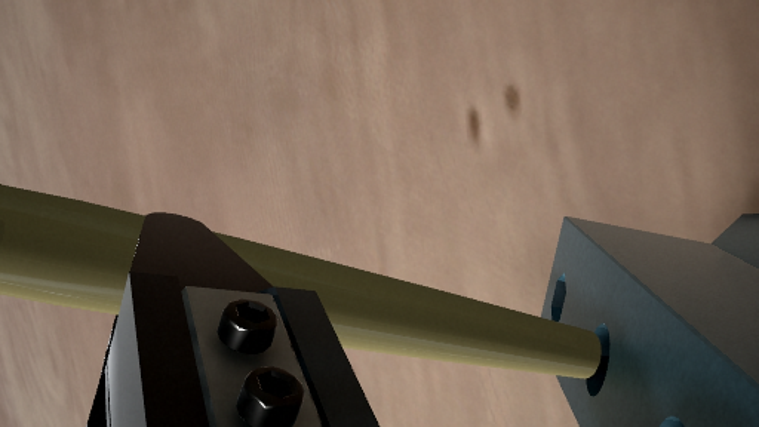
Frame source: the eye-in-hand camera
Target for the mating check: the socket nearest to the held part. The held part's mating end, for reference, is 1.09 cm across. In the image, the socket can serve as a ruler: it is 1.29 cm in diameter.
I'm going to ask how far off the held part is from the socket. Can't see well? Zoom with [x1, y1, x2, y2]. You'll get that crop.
[370, 157, 640, 427]
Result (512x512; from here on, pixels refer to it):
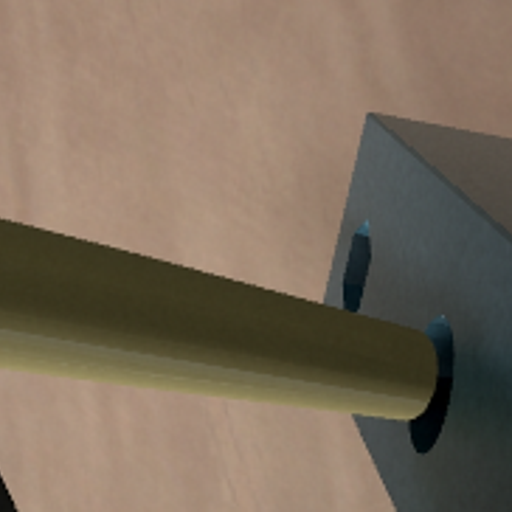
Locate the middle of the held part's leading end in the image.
(409, 374)
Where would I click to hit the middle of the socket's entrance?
(430, 384)
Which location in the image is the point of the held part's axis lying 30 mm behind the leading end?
(122, 317)
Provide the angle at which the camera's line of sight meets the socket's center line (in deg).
74 deg
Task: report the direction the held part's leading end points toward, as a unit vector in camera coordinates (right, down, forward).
[0.92, 0.22, 0.31]
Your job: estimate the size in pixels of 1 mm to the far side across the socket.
3.2
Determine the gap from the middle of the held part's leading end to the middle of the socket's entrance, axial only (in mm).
1.6 mm
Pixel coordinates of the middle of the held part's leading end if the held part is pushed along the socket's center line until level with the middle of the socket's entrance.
(425, 377)
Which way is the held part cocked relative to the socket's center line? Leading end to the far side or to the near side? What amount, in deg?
far side, 20 deg
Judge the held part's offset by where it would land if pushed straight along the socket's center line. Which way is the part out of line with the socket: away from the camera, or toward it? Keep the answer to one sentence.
It is out of line away from the camera.
